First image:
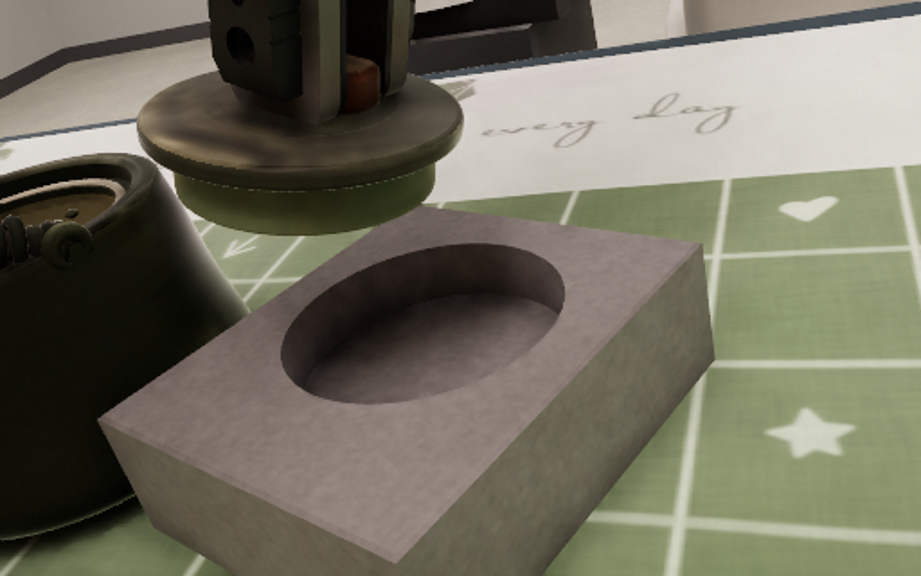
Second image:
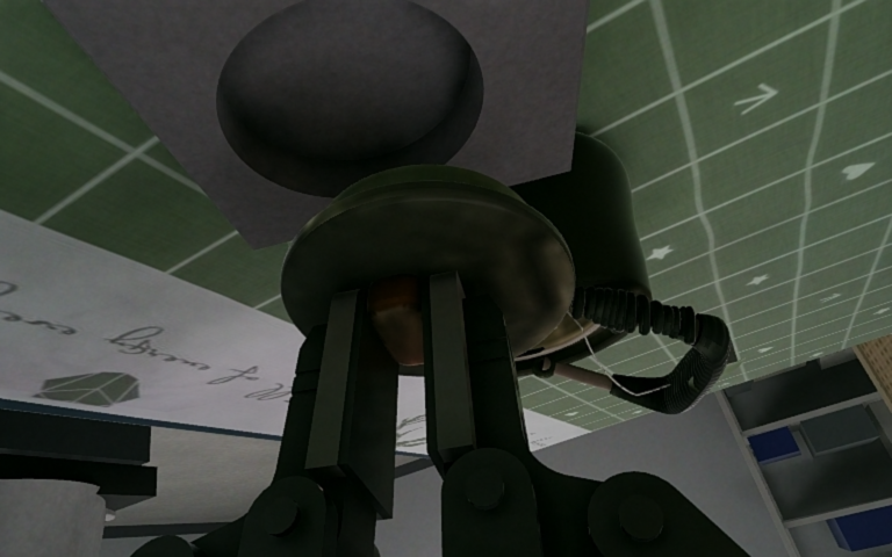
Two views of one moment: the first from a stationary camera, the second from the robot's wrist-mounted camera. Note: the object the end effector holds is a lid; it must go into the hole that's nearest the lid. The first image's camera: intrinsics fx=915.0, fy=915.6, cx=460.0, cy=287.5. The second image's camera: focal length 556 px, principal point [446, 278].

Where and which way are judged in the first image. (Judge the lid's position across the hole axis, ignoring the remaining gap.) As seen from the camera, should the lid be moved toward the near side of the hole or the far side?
near

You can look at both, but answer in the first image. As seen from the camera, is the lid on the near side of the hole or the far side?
far

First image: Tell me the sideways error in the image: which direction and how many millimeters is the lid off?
Left, 13.6 mm

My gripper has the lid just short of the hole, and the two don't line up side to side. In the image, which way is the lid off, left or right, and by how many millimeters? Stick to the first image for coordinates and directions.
Left, 13.6 mm

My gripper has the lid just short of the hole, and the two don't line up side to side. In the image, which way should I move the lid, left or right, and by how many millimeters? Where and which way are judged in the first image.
Right, 13.6 mm

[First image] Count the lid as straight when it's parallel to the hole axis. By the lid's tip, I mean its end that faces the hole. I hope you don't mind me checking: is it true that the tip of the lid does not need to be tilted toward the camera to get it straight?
No

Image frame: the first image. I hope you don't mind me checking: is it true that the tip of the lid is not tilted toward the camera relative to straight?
Yes

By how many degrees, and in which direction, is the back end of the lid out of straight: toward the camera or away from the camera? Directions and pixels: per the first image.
4.6°, toward the camera

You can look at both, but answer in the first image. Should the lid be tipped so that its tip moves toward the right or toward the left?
Its tip should move toward the right.
